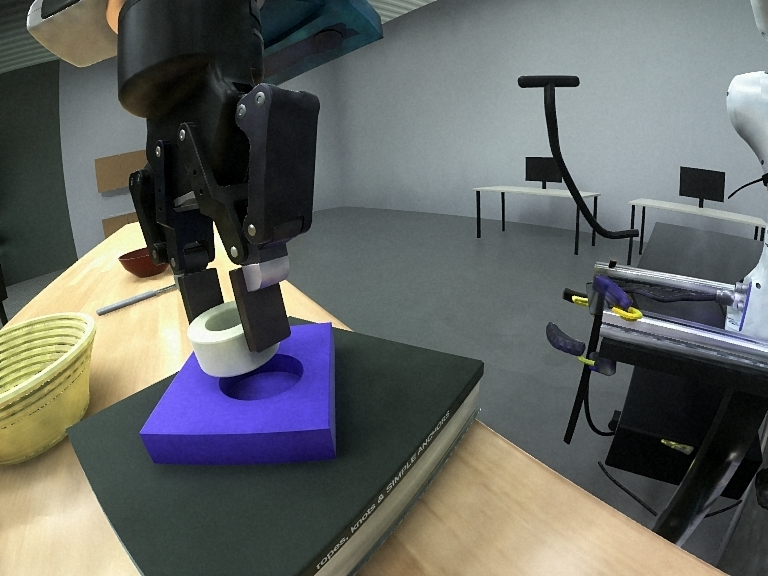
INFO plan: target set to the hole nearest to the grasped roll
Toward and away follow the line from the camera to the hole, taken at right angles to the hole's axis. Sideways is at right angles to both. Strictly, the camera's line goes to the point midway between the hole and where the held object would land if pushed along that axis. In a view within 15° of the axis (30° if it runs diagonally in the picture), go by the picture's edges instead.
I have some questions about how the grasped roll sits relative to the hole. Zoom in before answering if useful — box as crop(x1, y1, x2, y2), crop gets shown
crop(110, 230, 340, 460)
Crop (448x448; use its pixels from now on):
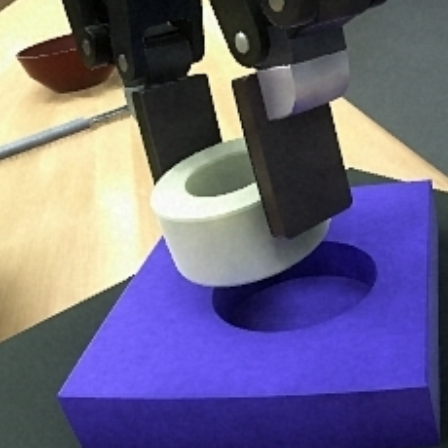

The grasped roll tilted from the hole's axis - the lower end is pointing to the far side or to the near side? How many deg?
3° to the far side

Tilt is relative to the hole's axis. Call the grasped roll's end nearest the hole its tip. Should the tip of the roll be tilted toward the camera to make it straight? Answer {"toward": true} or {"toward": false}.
{"toward": true}

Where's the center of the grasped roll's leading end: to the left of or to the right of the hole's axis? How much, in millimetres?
7.9 mm left

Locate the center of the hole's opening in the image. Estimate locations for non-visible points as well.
(293, 282)

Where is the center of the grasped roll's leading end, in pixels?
(252, 238)

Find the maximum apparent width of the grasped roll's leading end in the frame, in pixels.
162

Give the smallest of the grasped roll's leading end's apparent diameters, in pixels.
79

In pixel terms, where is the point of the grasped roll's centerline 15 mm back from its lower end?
(234, 188)

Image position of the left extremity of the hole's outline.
(210, 301)

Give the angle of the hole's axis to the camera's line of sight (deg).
61

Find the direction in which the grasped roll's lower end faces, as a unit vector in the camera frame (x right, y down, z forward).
[0.13, 0.91, 0.40]

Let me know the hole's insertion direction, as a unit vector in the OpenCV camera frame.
[0.07, 0.94, 0.32]

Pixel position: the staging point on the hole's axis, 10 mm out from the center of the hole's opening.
(285, 249)

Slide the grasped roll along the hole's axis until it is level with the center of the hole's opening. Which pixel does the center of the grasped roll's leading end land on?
(264, 282)

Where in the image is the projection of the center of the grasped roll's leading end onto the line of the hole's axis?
(282, 236)
